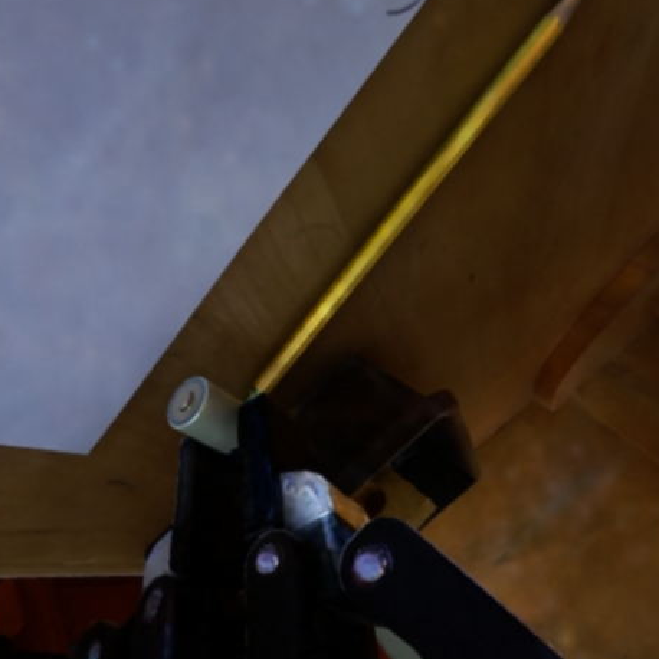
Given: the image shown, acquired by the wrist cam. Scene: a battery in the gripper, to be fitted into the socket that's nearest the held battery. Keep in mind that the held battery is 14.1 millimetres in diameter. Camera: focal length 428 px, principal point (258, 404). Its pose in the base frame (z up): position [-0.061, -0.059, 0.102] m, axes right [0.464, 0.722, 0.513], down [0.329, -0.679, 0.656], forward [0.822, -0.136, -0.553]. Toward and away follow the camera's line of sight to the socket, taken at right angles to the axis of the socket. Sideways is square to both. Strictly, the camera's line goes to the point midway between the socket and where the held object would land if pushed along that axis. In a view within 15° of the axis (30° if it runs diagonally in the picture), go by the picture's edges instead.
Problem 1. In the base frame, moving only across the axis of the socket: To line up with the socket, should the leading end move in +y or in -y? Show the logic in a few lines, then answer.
Move down in the image ≈ -1.9 mm, along [0.00, -0.93, 0.36]
Move away from the camera ≈ -6.4 mm, along [0.00, -0.36, -0.93]
y: -1.9 × -0.93 + -6.4 × -0.36 = 4.1 mm
Final answer: +y
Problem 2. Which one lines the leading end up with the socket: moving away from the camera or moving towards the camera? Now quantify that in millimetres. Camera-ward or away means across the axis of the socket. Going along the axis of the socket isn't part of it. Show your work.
Leading end at (301, 468), socket at (367, 499)
Gap along the axis ≈ 56.9 mm
Pushed straight in, it lands at (352, 495)
Its miss has a component of 15.2 px away from the camera
Scale that way ≈ 2.37 px/mm
Offset = 15.2 / 2.37 = 6.4 mm
Final answer: towards, 6.4 mm
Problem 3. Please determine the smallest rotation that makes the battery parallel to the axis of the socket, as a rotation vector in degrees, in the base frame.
[0, 14, -5]
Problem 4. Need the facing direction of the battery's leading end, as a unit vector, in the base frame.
[0.97, 0.08, 0.24]
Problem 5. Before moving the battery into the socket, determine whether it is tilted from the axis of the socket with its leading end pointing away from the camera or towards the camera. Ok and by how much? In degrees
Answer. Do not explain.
towards, 15°
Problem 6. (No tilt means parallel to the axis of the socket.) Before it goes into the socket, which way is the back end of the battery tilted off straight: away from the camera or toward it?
The back end is tilted 15° away from the camera.
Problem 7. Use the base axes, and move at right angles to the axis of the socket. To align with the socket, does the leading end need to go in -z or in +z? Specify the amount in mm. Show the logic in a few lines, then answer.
Move down in the image ≈ -1.9 mm, along [0.00, -0.93, 0.36]
Move away from the camera ≈ -6.4 mm, along [0.00, -0.36, -0.93]
z: -1.9 × 0.36 + -6.4 × -0.93 = 5.3 mm
Final answer: +z, 5.3 mm
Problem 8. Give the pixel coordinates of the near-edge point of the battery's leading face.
(316, 476)
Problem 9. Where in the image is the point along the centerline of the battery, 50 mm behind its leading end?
(183, 400)
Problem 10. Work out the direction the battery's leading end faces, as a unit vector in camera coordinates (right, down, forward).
[0.63, 0.43, 0.65]
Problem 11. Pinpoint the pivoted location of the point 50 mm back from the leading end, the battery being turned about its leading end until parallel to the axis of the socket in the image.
(214, 421)
